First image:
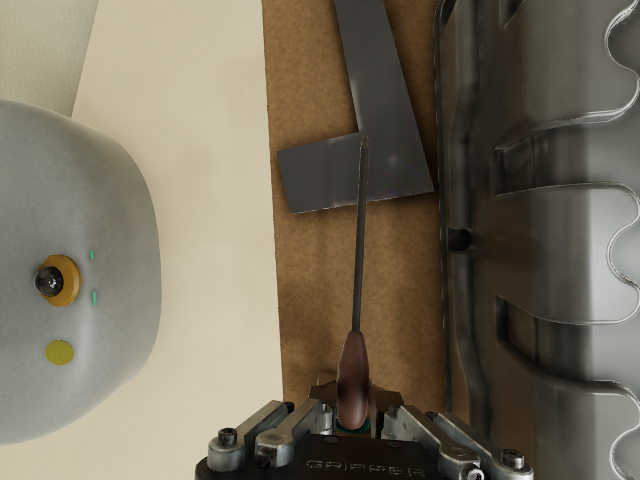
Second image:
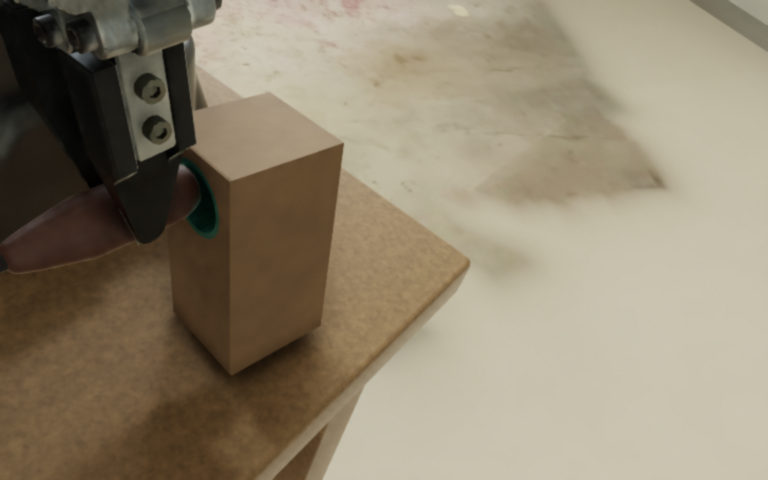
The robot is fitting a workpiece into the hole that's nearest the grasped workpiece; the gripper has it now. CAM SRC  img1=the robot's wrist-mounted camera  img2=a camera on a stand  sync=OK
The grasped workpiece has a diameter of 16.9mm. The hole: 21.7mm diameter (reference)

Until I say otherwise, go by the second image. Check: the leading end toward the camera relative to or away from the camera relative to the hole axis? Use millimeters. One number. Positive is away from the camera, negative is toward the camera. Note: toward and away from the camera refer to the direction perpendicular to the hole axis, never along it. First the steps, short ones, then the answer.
The second image: leading end at (190, 183), hole at (195, 198)
The first image: leading end at (350, 424), hole at (350, 421)
Let g be the gap along the axis, d the offset away from the second image's camera, and s the offset downward in the second image
s ≈ -4.6 mm
In the second image it looks -0.3 mm out along the axis: 0.91 g + 0.41 d + 0.01 s = -0.3
In the first image it looks 0.6 mm across the axis (right is positive): 0.69 d - 0.73 s = 0.6
Solving: g = 1.5 mm, d = -4.0 mm
Final answer: -4.0
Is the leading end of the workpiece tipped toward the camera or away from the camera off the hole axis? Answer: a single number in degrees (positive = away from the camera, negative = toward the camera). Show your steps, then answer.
If it were straight, the workpiece would be seen about 66° from end-on
It's seen about 63° from end-on
Its rear end leans 66 - 63 = 3° toward the camera, so its leading end points away from the camera
Final answer: 3
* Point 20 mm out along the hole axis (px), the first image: (354, 387)
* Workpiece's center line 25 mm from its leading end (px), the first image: (353, 379)
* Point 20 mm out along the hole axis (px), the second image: (130, 221)
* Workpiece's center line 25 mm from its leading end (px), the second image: (109, 217)
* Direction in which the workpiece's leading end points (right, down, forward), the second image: [0.65, -0.41, 0.64]
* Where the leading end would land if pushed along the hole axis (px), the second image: (194, 182)
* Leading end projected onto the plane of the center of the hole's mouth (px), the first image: (350, 427)
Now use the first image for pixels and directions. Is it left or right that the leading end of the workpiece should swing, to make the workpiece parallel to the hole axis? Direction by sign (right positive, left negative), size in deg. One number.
-5
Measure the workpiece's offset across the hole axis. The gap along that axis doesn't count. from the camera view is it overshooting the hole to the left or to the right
to the right
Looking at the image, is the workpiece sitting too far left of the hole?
No
